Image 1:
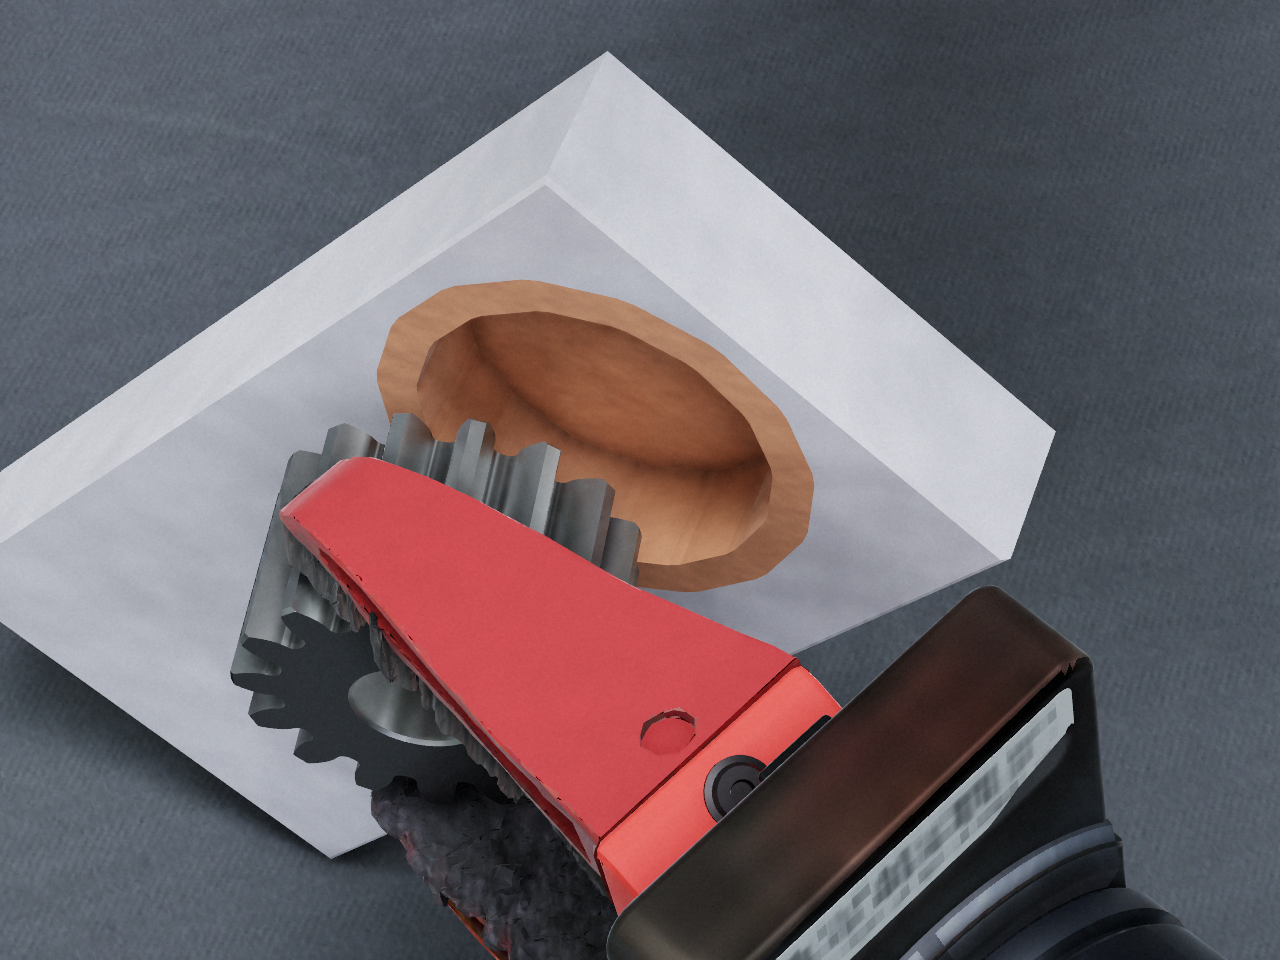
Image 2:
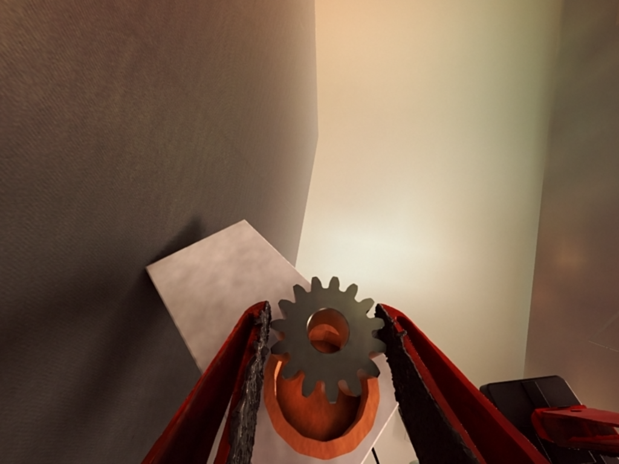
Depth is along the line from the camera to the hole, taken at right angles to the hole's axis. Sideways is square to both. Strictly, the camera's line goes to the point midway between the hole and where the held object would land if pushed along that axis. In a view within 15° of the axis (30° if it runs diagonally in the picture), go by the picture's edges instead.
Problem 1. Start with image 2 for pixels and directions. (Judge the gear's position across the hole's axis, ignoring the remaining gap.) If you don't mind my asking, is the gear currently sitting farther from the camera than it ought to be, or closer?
farther
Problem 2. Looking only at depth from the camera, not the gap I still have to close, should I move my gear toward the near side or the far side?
Toward the near side.
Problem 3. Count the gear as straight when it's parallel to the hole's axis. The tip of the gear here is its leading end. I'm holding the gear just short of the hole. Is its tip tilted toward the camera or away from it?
Away from the camera.
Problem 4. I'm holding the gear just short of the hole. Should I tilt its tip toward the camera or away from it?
Toward the camera.
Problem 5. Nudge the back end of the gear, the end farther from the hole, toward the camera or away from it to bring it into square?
Away from it
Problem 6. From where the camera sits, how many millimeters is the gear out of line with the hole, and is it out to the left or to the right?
5 mm, to the left
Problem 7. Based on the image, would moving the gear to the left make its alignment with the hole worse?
Yes
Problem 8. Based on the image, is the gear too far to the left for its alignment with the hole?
Yes
